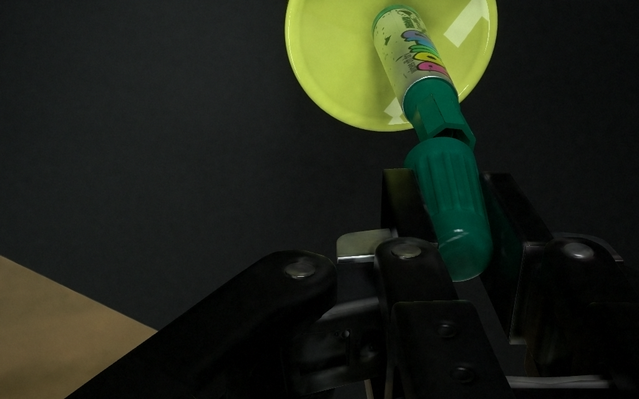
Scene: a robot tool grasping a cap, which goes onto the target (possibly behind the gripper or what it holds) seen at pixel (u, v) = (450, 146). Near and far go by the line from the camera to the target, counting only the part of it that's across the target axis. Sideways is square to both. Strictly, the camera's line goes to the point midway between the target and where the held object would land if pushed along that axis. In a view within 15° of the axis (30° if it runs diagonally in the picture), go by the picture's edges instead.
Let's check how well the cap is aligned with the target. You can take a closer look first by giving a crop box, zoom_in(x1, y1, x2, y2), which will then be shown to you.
zoom_in(300, 90, 550, 340)
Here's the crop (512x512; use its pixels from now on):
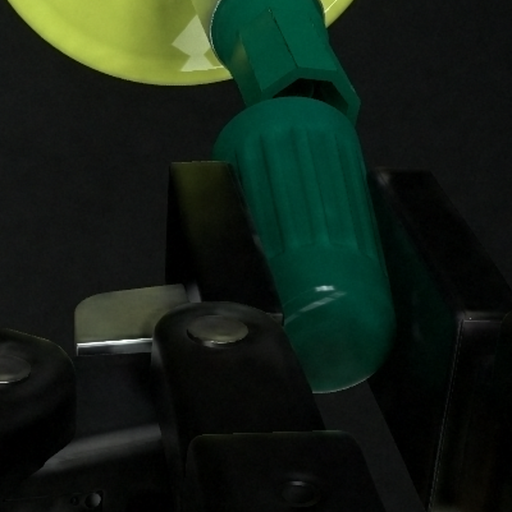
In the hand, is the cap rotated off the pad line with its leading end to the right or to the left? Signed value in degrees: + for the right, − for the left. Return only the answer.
1
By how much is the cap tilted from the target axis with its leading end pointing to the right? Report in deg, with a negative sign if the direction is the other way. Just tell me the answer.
6
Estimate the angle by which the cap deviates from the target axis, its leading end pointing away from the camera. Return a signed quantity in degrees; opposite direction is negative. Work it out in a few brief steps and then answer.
Leading end at (283, 157)
30 mm back along its center line: (320, 332)
If it were straight, that would be at (334, 284)
The difference has a component of 42.7 px further from the camera
At about 8.53 px/mm, that's 42.7 / 8.53 = 5.0 mm
Its back end leans asin(5.0 / 30) = 10° that way, so its leading end points nearer to the camera
So: -10
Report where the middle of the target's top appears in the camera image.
(307, 115)
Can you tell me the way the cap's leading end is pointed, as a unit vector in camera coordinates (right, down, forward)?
[0.00, -0.62, 0.78]
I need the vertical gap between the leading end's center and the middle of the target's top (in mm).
9.5
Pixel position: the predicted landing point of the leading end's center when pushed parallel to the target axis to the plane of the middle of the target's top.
(270, 124)
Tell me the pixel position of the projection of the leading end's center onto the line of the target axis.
(322, 147)
